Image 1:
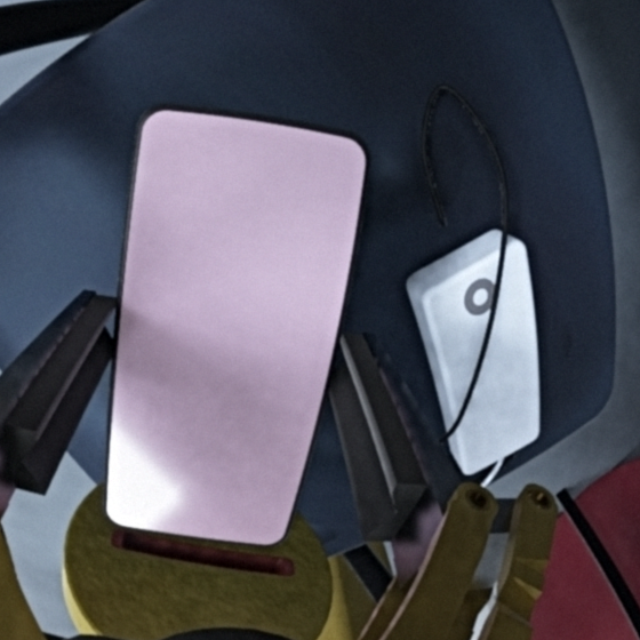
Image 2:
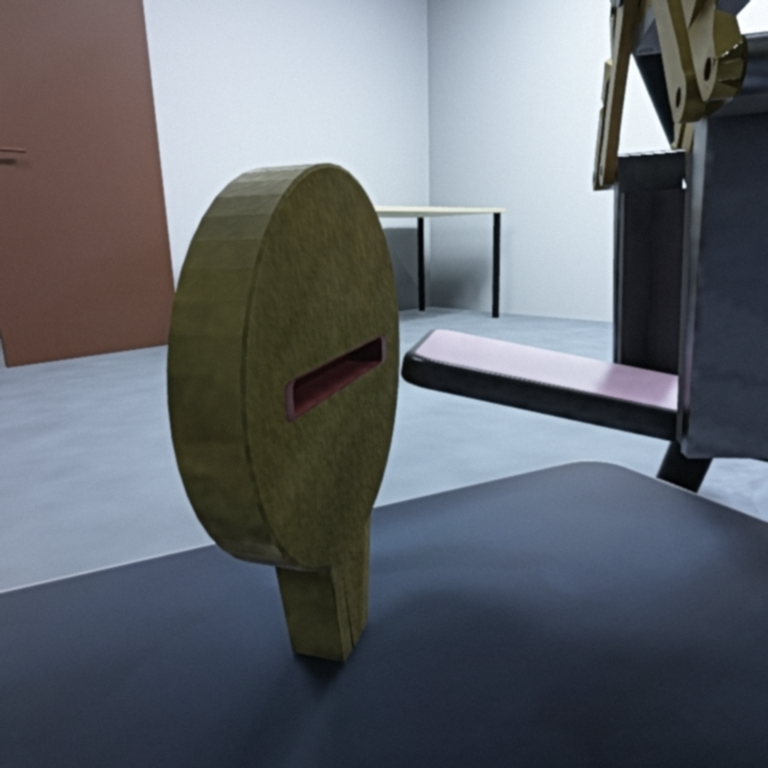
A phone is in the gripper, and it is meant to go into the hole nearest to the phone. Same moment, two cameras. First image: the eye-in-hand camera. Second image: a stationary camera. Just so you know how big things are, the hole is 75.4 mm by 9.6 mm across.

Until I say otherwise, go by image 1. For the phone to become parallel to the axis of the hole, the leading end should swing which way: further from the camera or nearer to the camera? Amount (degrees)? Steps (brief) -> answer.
If it were straight, the phone would be seen about 39° from end-on
It's seen about 49° from end-on
Its tail end leans 49 - 39 = 10° further from the camera, so its leading end points nearer to the camera
Answer: Further, 10°
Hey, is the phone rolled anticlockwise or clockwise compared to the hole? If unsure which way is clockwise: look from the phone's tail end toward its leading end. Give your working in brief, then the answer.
Across its leading end, its midline runs from [113, 521] to [274, 543]
Matched to the hole, that would run from [112, 524] to [273, 541]
So it's rolled about 3° clockwise
Answer: Clockwise
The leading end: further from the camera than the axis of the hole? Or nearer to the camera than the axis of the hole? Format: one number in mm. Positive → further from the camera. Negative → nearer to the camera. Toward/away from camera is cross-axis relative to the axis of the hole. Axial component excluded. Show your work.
Image 1: leading end at [193, 534], hole at [206, 555]
Image 2: leading end at [415, 350], hole at [345, 369]
Let g be the gap along the axis, d the offset away from image 1's camera, and s the offset to the right in image 1
s ≈ -8.4 mm
In image 1 it looks 5.9 mm out along the axis: 0.6 g + 0.8 d + 0.03 s = 5.9
In image 2 it looks 22.2 mm out along the axis: 0.93 g - 0.02 d - 0.36 s = 22.2
Solving: g = 20.5 mm, d = -7.7 mm
Answer: -7.7
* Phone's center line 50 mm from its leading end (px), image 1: [212, 427]
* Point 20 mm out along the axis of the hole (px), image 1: [218, 530]
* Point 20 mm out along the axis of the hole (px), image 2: [406, 372]
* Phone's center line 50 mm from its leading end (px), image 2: [572, 382]
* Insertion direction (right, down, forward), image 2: [-0.95, -0.04, 0.30]
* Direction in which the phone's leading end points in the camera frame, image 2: [-0.97, -0.21, 0.14]
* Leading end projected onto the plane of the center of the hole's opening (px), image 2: [356, 348]
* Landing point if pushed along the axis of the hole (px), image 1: [182, 561]
